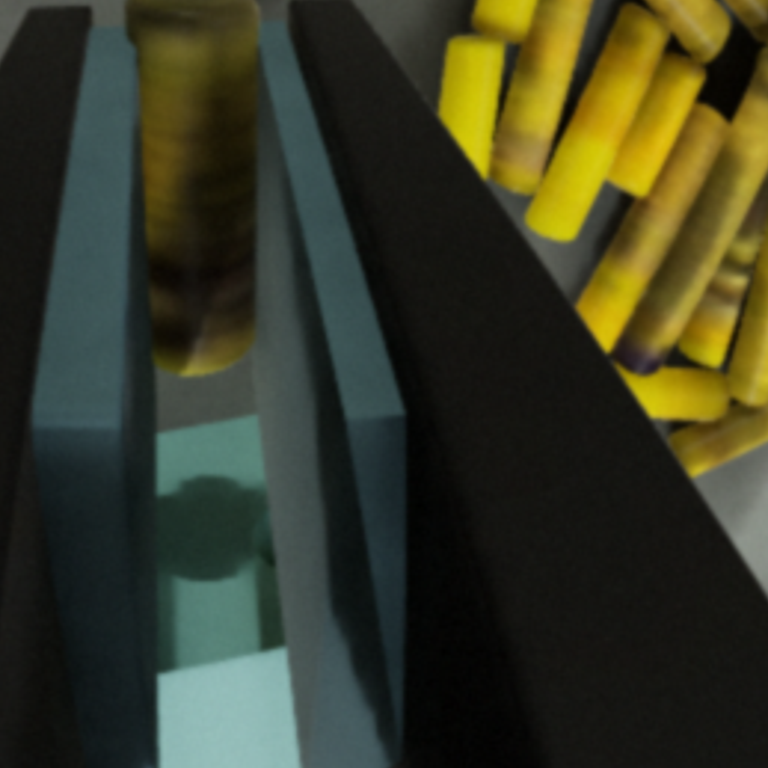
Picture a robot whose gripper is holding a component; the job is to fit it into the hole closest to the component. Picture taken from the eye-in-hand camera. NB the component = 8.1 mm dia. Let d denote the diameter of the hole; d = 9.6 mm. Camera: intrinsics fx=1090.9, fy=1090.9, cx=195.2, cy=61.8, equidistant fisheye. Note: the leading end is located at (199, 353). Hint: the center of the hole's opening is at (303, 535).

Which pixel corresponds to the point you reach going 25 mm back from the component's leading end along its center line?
(194, 25)

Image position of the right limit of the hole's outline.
(356, 533)

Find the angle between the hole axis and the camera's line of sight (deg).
42°

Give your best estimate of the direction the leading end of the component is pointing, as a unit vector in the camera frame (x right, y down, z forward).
[0.01, 0.92, 0.38]

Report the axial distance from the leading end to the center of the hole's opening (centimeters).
2.92 cm

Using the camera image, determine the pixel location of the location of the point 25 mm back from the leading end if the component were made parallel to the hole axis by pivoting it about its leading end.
(181, 28)

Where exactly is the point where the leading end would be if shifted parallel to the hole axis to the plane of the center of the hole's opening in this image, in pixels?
(214, 603)

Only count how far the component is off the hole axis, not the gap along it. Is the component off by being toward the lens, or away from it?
Toward the lens, 8.0 mm.

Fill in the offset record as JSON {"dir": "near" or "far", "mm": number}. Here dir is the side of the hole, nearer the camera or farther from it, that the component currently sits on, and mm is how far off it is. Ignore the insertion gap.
{"dir": "near", "mm": 8.0}

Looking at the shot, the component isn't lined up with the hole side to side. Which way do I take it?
Right

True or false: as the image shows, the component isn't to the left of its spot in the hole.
False

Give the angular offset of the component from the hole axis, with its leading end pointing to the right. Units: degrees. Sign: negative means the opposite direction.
-2

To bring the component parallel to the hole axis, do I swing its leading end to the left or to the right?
Right

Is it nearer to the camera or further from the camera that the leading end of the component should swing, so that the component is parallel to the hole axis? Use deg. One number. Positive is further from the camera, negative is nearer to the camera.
1

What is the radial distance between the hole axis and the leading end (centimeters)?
1.14 cm
